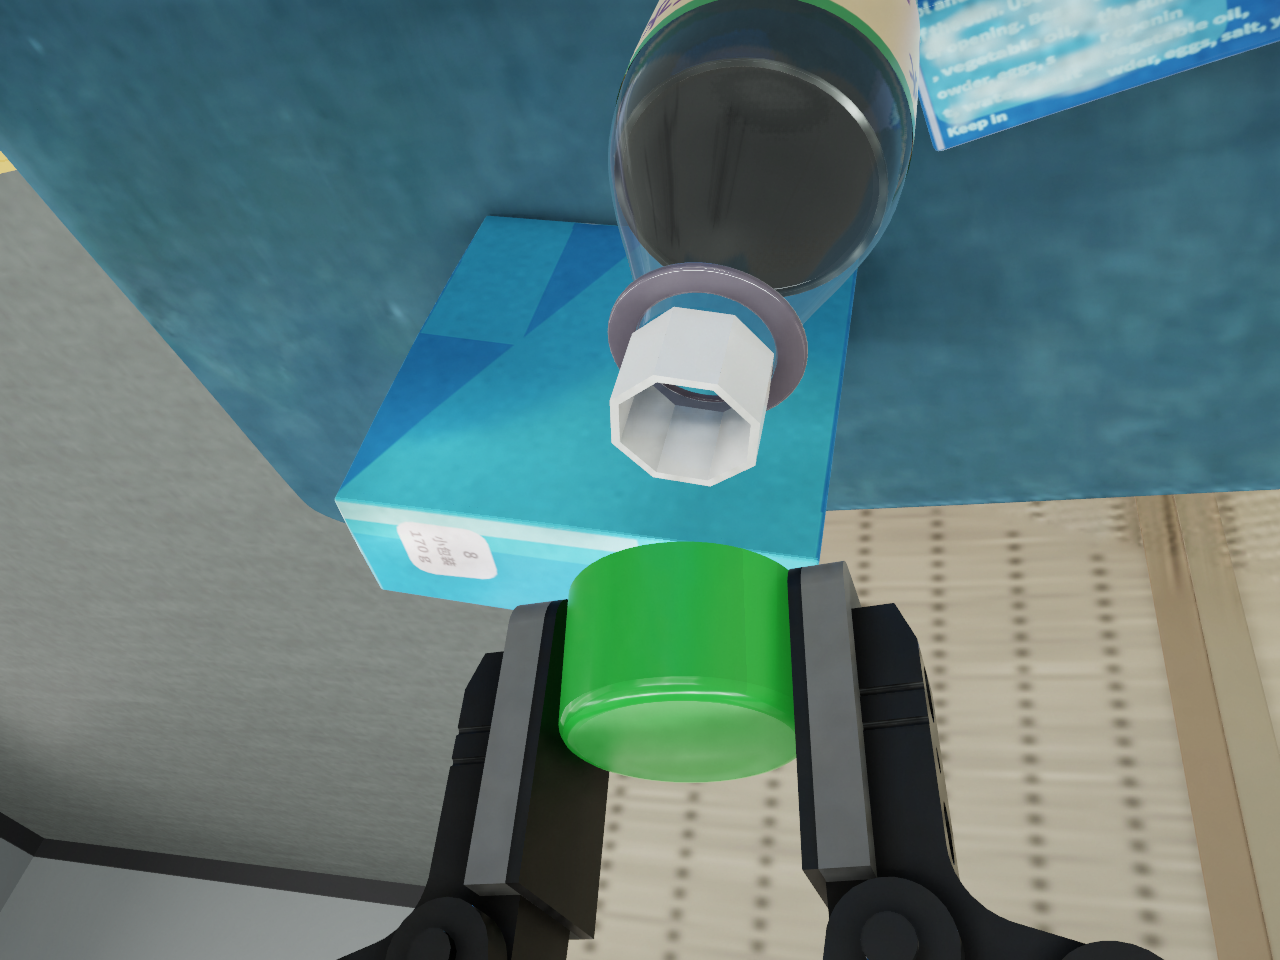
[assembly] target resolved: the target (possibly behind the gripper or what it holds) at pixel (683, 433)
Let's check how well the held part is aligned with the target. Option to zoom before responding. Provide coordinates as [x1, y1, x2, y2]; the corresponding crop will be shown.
[410, 230, 1020, 840]
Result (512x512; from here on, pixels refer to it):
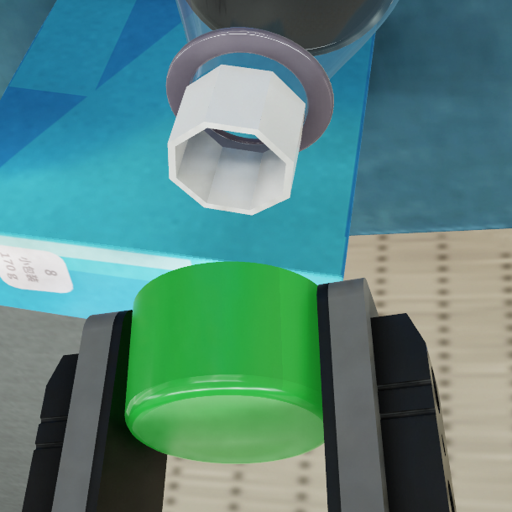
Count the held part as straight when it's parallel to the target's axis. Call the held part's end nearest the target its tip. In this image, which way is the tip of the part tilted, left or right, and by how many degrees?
Left, 11 degrees
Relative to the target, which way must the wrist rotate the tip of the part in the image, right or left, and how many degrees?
Right, 11 degrees
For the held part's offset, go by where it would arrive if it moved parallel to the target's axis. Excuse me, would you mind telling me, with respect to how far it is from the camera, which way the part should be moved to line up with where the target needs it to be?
Farther from the camera
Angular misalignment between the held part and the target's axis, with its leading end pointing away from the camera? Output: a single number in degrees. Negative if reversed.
-4
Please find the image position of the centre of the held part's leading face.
(231, 313)
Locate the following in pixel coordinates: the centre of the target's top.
(229, 170)
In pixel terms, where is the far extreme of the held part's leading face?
(218, 355)
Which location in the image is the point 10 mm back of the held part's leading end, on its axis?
(231, 373)
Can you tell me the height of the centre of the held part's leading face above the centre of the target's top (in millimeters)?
34.7
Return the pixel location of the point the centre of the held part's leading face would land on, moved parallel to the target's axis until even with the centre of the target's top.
(267, 154)
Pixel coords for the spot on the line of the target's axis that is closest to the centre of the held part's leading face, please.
(188, 325)
